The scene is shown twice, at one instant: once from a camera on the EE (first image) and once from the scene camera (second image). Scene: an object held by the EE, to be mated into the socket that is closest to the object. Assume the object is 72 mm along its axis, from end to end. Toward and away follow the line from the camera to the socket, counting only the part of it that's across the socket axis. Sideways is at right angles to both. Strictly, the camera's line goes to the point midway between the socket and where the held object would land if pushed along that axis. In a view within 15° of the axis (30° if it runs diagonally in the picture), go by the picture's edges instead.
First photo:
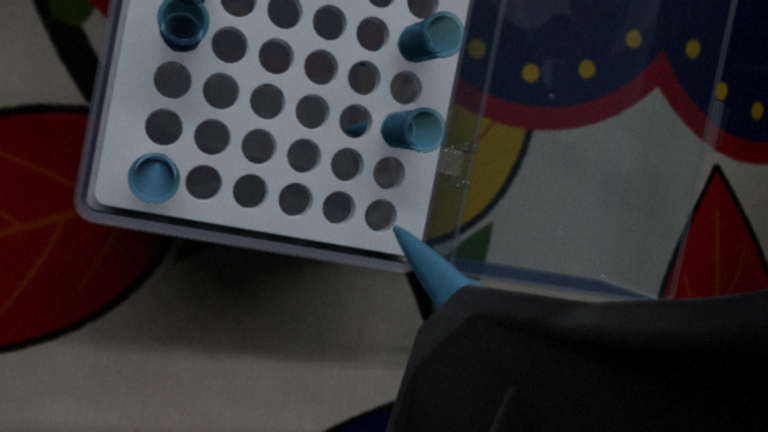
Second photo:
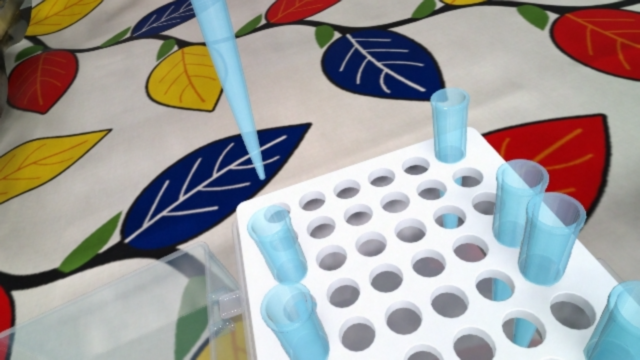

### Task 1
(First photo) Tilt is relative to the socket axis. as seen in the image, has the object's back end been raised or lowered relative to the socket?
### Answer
it's been lowered.
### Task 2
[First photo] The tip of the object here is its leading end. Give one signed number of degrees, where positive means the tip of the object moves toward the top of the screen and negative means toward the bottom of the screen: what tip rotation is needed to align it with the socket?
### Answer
-9
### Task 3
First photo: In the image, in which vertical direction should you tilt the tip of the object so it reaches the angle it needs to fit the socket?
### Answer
Down
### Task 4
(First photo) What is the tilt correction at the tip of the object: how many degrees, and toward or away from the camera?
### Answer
3° toward the camera
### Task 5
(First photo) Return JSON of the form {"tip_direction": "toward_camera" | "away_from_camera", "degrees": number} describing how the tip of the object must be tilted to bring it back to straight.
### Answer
{"tip_direction": "toward_camera", "degrees": 3}
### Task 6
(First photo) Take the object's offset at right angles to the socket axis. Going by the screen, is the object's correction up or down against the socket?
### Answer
The correction is up on the screen.
